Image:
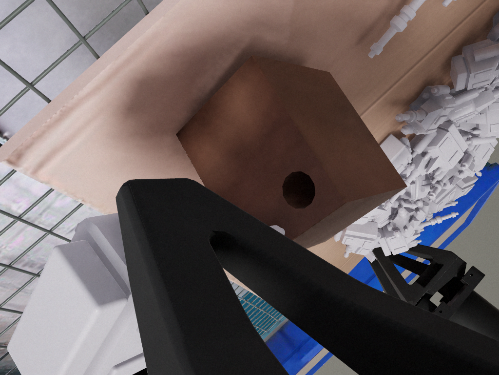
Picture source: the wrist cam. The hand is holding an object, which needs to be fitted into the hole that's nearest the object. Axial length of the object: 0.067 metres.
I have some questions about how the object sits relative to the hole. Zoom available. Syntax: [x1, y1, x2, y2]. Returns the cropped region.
[170, 120, 360, 310]
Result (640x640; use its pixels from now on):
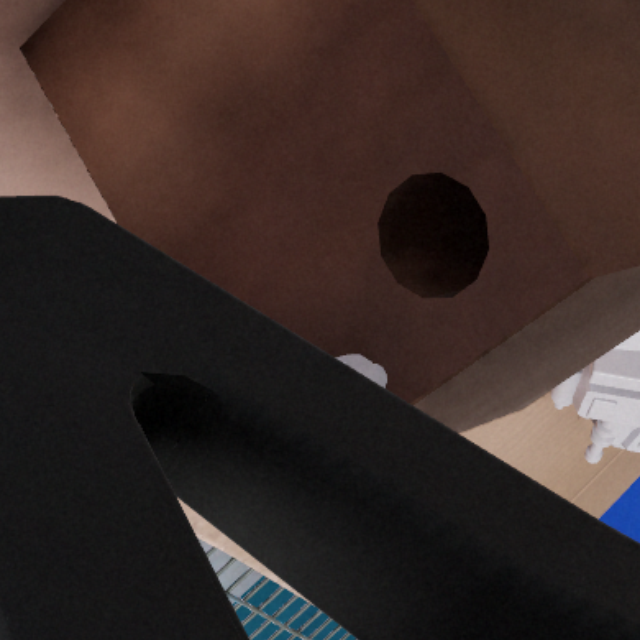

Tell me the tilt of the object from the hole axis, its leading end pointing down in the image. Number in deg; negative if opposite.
0

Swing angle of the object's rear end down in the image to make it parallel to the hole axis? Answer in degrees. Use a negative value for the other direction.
0
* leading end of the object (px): [374, 377]
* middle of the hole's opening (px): [432, 235]
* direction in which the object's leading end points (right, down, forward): [0.59, -0.09, 0.80]
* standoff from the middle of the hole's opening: 10.7 mm
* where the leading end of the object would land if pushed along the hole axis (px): [445, 356]
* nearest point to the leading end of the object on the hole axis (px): [361, 248]
